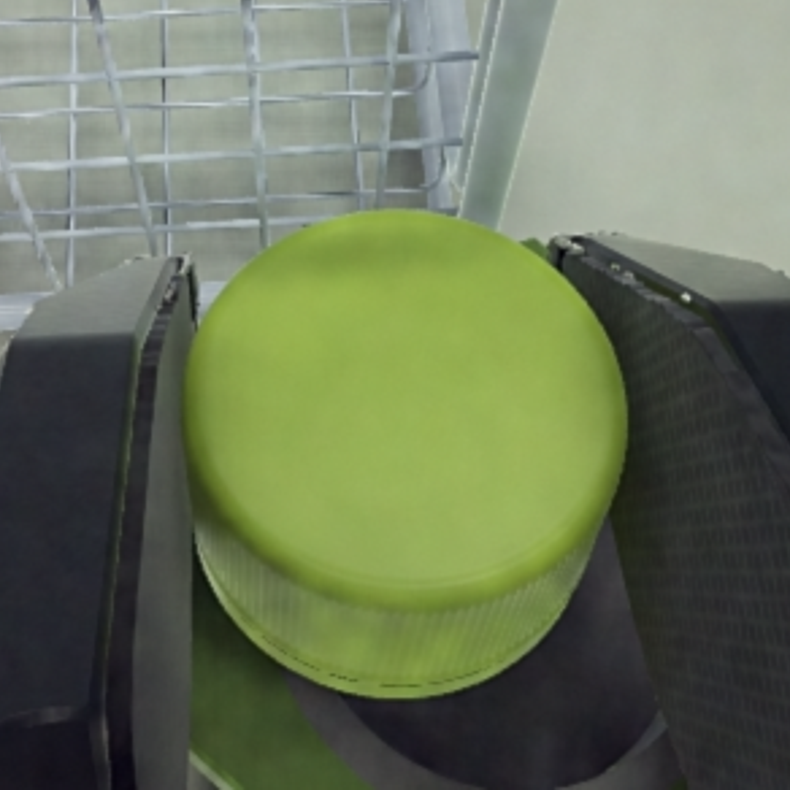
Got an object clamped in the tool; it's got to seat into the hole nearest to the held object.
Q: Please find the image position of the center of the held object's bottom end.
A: [388, 498]
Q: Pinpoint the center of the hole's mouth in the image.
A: [504, 567]
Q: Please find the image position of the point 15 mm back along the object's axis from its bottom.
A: [400, 406]
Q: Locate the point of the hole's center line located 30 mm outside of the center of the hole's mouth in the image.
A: [569, 446]
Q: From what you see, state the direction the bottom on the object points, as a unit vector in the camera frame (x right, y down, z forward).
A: [0.01, 0.58, 0.81]
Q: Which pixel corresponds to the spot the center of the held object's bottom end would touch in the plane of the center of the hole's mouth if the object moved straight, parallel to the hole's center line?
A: [385, 516]
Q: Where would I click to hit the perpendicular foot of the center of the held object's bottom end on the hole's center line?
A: [513, 552]
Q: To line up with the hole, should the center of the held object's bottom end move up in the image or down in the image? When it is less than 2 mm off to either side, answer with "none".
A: down
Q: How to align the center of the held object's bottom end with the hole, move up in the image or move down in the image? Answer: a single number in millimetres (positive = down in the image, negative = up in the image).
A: 4.0
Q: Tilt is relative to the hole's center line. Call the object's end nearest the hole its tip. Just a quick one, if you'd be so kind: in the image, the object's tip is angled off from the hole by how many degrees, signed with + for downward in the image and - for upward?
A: +8°
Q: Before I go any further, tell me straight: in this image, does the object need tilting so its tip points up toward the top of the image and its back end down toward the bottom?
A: Yes
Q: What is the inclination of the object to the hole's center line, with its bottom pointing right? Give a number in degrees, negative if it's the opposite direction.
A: -1
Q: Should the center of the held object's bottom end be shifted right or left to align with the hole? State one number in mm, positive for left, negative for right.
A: -8.9
